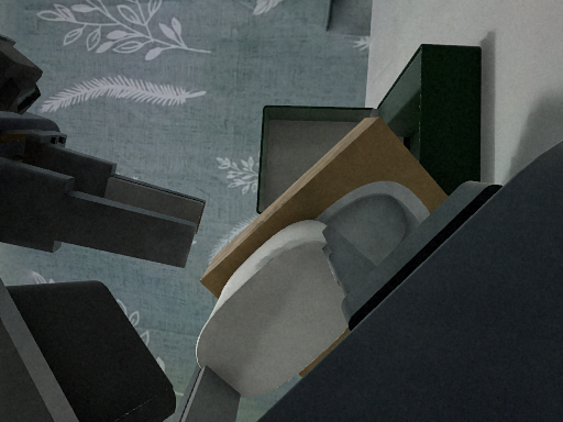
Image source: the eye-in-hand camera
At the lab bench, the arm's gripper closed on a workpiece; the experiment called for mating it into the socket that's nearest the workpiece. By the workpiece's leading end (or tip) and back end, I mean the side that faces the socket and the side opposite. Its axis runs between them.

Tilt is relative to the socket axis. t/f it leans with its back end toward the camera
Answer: true
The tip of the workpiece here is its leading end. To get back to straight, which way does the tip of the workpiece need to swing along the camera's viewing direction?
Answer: Toward the camera
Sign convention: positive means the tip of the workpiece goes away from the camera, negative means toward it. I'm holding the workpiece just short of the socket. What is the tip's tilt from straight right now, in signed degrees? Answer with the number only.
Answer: 6
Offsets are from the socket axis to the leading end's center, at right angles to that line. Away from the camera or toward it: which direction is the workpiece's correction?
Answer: Toward the camera.
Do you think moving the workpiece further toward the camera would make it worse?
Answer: No
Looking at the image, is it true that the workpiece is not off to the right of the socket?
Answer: Yes
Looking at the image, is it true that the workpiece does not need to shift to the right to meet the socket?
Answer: No
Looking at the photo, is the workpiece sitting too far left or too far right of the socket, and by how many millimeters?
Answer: Too far left, 33.2 mm
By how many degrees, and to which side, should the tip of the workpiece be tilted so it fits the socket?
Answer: 2° to the right
